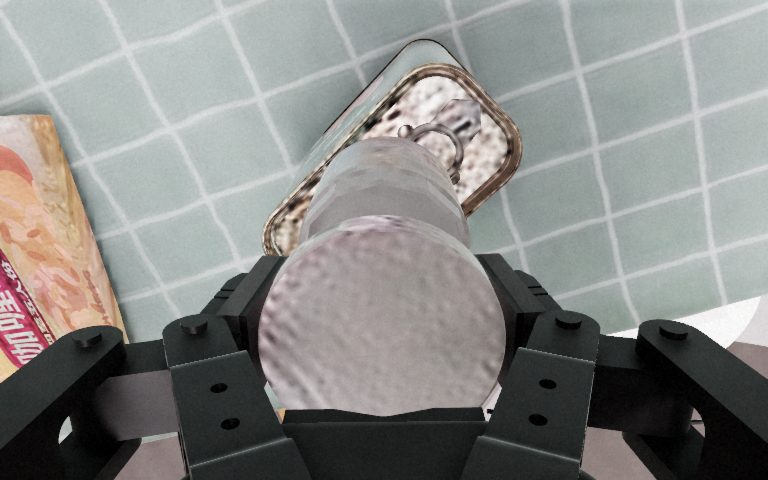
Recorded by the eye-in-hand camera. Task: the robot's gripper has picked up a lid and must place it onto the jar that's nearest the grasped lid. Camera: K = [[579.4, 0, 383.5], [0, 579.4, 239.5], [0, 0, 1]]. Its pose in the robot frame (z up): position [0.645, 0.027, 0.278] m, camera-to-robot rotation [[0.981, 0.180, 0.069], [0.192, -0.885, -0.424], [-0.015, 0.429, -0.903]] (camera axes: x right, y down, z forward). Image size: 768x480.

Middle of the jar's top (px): (383, 262)
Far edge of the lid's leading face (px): (378, 420)
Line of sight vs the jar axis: 27.7°
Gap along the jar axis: 27.5 mm
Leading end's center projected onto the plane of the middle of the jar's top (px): (383, 269)
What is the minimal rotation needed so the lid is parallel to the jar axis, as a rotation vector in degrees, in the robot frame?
[6, -1, 0]
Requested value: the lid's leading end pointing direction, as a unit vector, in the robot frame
[-0.01, -0.10, -0.99]
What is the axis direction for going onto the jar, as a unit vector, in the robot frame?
[0.00, 0.00, -1.00]
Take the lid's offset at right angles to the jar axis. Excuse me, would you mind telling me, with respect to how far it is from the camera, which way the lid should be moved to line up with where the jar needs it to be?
Nearer the camera
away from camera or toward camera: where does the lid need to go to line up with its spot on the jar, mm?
toward camera, 2.1 mm
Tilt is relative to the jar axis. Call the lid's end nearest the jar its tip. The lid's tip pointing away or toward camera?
away
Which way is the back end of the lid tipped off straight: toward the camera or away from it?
The back end is tipped toward the camera.
